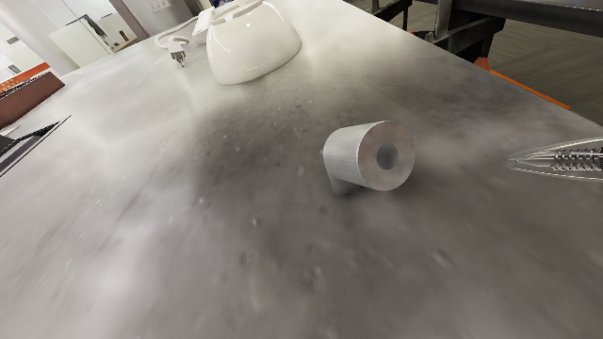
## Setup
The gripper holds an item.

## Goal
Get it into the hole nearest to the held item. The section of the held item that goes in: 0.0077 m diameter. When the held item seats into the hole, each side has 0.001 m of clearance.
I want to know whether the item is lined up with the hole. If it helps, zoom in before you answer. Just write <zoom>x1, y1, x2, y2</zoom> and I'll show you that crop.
<zoom>280, 20, 590, 330</zoom>
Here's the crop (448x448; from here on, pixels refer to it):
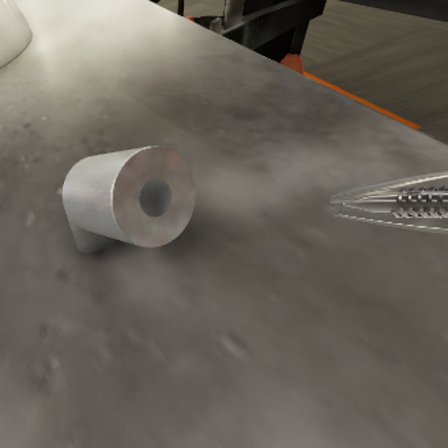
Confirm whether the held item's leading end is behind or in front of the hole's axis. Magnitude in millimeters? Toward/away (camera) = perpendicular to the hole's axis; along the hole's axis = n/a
Behind, 2.3 mm
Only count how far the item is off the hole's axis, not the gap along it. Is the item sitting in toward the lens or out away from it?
out
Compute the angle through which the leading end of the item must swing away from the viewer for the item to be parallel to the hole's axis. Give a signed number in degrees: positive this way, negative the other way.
3
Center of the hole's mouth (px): (155, 197)
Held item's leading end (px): (336, 204)
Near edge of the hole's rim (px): (139, 196)
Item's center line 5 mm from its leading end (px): (385, 203)
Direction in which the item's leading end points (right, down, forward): [-0.36, -0.01, 0.93]
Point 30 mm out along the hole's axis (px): (286, 206)
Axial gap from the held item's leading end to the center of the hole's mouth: 35.1 mm
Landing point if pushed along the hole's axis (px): (163, 195)
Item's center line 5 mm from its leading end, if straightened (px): (384, 206)
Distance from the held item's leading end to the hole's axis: 2.5 mm
